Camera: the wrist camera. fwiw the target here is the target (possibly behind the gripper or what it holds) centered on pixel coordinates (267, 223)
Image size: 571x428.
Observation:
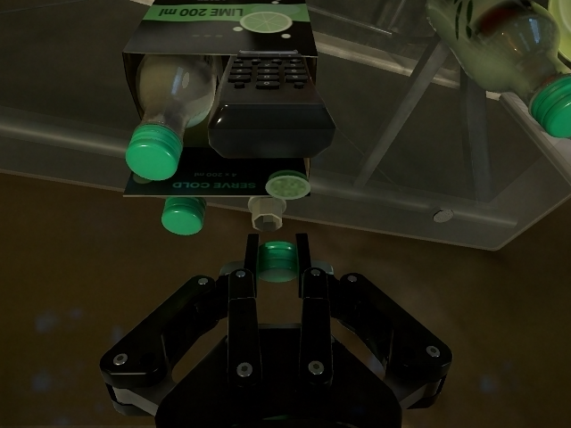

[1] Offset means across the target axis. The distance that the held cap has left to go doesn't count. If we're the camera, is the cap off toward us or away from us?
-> away from us
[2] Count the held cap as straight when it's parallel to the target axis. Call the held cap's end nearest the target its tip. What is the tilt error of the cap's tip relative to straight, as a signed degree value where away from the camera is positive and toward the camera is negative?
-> -8.2°
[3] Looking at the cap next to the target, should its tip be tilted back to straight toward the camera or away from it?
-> Its tip should be tilted back away from the camera.
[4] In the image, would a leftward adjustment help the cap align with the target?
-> Yes
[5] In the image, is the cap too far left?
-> No
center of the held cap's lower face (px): (277, 250)
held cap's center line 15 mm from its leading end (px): (277, 273)
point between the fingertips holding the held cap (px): (277, 247)
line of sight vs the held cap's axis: 64.7°
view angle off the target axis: 51.8°
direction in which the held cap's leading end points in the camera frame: [-0.02, -0.85, 0.52]
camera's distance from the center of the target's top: 21.6 cm
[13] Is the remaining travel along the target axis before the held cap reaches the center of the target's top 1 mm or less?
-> no
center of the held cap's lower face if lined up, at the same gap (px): (267, 247)
